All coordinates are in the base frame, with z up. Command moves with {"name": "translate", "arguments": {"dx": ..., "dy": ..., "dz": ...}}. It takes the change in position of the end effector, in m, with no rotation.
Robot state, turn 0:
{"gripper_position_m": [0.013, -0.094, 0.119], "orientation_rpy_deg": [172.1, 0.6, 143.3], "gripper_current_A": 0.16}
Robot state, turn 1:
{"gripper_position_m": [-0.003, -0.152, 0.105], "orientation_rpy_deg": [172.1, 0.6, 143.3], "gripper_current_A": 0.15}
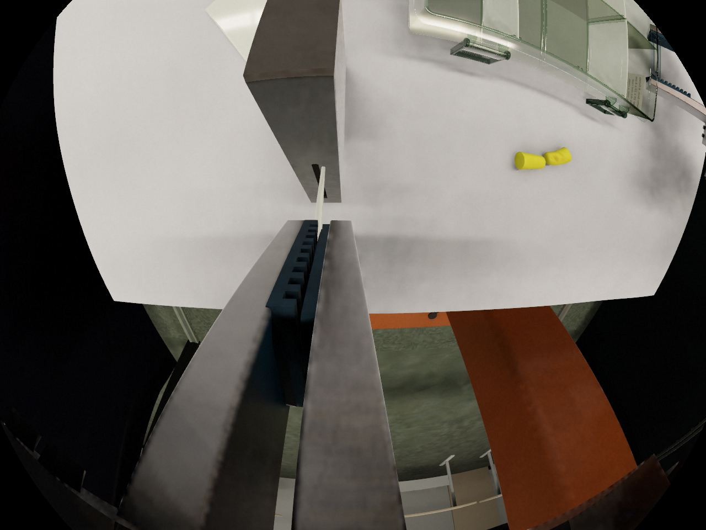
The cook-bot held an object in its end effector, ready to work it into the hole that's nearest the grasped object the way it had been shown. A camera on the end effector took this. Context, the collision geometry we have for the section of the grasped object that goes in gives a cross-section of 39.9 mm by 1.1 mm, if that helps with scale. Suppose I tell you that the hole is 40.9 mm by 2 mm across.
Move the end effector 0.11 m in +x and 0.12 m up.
{"name": "translate", "arguments": {"dx": 0.110, "dy": 0.000, "dz": 0.120}}

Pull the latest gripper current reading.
0.15 A
